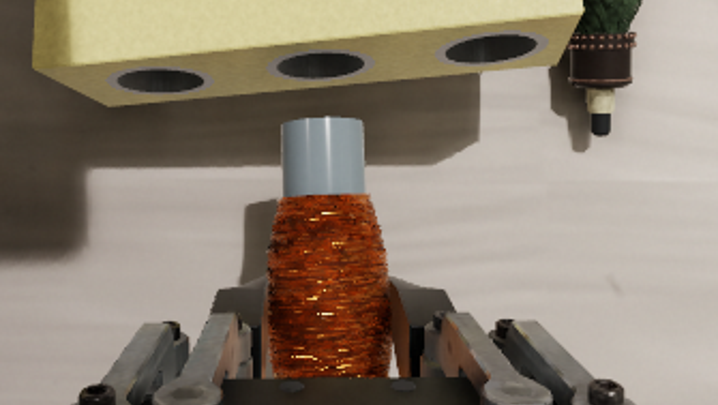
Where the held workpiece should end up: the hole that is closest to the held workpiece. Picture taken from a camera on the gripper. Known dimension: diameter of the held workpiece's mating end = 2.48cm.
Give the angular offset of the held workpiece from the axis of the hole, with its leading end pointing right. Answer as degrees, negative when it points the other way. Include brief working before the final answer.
Leading end at [321, 124]
50 mm back along its center line: [328, 294]
If it were straight, that would be at [330, 294]
The difference has a component of 2.5 px left
At about 3.47 px/mm, that's 2.5 / 3.47 = 0.7 mm
Its tail end leans asin(0.7 / 50) = 1° that way, so its leading end points right
So: 1
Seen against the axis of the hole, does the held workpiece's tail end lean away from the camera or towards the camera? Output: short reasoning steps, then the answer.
If it were straight, the held workpiece would be seen about 78° from end-on
It's seen about 81° from end-on
Its tail end leans 81 - 78 = 3° away from the camera, so its leading end points towards the camera
So: away
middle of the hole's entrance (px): [320, 66]
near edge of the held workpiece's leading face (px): [321, 117]
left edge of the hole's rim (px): [276, 68]
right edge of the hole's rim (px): [364, 64]
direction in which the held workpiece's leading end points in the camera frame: [-0.04, -0.98, 0.18]
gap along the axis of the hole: 18.2 mm
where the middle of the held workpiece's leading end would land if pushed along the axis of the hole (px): [318, 66]
